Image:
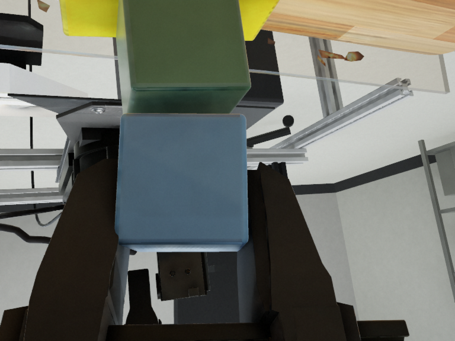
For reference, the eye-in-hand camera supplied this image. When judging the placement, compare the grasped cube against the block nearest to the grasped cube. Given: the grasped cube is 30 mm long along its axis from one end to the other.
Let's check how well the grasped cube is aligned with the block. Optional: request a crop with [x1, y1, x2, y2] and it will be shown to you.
[30, 0, 290, 260]
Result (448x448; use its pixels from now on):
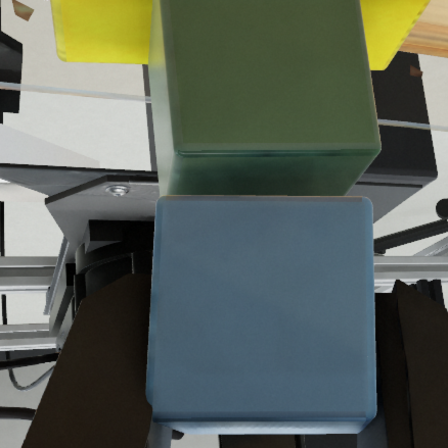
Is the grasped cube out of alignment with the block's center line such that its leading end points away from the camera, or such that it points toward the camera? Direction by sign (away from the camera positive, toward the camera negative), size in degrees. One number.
1
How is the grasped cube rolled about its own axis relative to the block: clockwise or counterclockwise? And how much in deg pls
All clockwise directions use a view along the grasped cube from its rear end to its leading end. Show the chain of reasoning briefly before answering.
Across its leading end, its midline runs from [173, 227] to [366, 228]
Matched to the block, that would run from [172, 219] to [362, 235]
So it's rolled about 14° counterclockwise
Answer: counterclockwise, 14 degrees
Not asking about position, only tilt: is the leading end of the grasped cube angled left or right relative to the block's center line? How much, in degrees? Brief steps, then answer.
Leading end at [270, 227]
30 mm back along its center line: [266, 428]
If it were straight, that would be at [293, 427]
The difference has a component of 26.9 px left
At about 7.06 px/mm, that's 26.9 / 7.06 = 3.8 mm
Its rear end leans asin(3.8 / 30) = 7° that way, so its leading end points right
Answer: right, 7 degrees
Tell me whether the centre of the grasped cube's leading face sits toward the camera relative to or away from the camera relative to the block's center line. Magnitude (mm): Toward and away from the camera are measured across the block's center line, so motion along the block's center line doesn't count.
toward, 0.1 mm
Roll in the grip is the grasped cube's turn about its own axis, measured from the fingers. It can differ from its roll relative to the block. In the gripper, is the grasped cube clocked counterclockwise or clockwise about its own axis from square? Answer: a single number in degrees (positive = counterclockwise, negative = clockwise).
6
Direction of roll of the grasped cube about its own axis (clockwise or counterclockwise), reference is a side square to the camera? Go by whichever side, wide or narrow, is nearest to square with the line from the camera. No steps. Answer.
counterclockwise
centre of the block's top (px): [264, 191]
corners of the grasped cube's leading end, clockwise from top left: [153, 192], [373, 193], [360, 255], [188, 254]
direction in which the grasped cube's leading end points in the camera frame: [0.00, -0.97, 0.24]
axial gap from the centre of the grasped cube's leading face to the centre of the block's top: 5.8 mm
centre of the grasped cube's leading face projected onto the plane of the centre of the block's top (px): [266, 191]
